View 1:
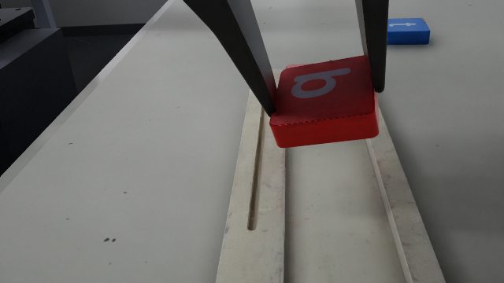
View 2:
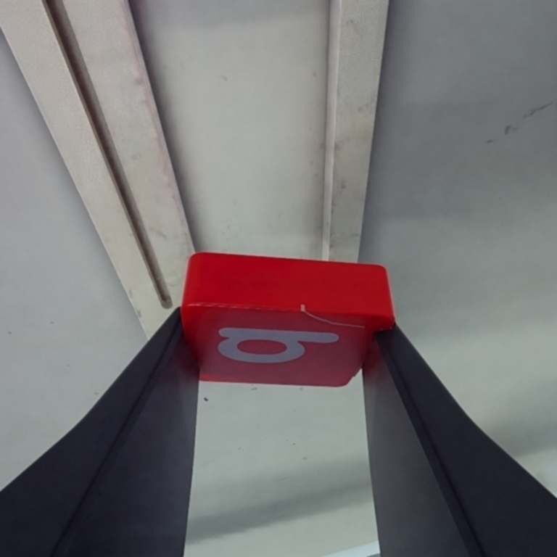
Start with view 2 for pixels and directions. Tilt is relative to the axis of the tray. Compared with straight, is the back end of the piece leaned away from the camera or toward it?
Away from the camera

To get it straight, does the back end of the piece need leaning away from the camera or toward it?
Toward the camera

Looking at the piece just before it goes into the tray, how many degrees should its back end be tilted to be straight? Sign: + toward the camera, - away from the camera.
+9°

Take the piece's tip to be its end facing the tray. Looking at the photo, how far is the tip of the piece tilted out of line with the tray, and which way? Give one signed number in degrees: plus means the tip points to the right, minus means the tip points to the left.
15°

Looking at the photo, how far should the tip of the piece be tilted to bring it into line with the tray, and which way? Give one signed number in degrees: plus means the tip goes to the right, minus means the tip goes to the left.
-15°

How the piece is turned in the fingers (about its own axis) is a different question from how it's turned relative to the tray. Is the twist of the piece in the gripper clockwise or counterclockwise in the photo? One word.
clockwise

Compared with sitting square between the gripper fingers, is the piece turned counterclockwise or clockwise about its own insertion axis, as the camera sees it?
Clockwise

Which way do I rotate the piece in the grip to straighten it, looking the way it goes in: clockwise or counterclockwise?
counterclockwise

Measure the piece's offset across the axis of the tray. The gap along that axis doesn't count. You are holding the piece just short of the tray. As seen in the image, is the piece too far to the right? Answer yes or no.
No

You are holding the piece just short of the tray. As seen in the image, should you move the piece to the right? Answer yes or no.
Yes

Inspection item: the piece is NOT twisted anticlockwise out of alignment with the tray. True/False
True
